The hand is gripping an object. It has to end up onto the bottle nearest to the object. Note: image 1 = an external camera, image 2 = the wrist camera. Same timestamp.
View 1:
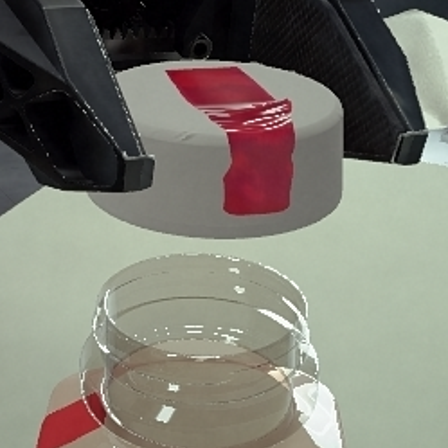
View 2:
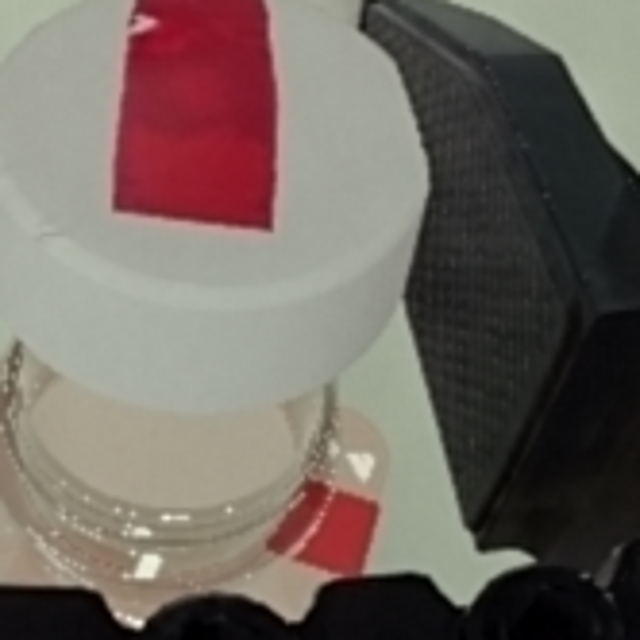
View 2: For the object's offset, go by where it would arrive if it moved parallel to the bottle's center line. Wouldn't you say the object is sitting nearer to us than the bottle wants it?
No
